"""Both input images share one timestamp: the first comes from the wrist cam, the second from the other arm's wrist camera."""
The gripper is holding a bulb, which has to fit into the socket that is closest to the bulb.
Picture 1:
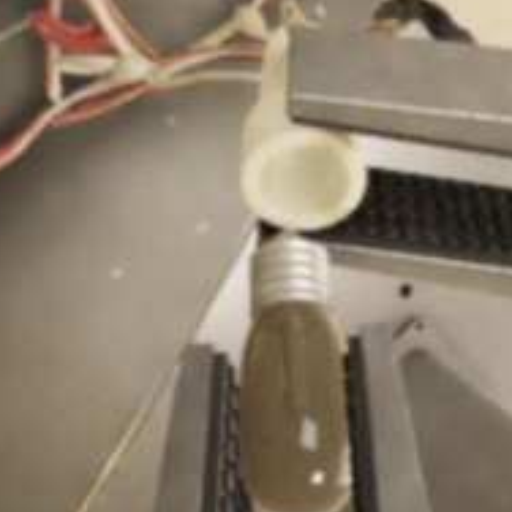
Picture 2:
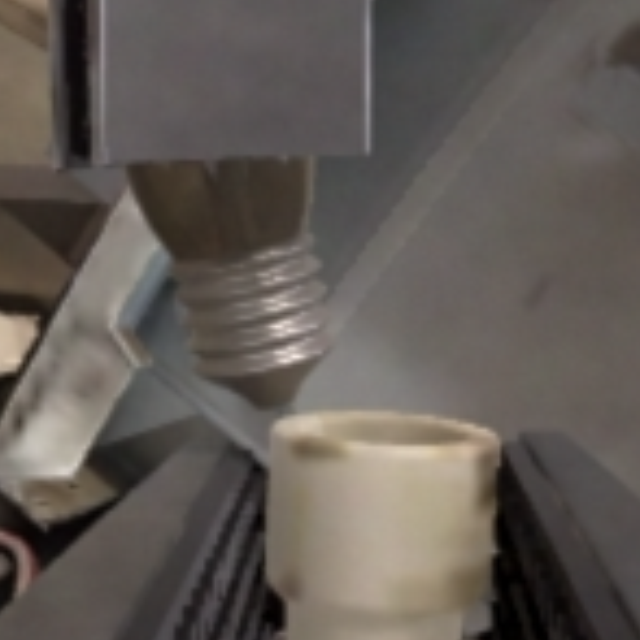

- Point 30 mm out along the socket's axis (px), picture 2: (407, 111)

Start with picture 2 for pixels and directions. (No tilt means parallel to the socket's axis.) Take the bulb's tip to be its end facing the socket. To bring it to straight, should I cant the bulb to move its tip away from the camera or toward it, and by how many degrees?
Tip toward the camera, 5°

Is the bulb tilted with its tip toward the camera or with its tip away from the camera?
It's tilted 5° with its tip away from the camera.

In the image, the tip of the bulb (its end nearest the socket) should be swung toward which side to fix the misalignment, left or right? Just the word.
left

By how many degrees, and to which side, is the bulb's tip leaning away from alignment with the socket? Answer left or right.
15 degrees, right
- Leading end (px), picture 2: (276, 405)
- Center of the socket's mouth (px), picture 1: (303, 184)
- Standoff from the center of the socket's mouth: 1.6 mm
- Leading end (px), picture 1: (287, 235)
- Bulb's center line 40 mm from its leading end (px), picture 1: (301, 476)

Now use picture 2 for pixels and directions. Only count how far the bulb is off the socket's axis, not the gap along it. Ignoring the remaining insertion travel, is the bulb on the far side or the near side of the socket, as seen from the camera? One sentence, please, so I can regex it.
It is on the far side.

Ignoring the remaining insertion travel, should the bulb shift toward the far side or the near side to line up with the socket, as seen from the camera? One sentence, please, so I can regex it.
It should shift toward the near side.

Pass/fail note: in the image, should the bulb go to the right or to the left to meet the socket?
To the right

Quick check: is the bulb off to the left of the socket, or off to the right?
It's off to the left.
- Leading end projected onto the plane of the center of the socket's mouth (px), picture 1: (287, 229)
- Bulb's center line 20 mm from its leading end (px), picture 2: (229, 201)
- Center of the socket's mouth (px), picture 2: (385, 428)
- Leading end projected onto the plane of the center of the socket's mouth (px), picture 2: (275, 421)
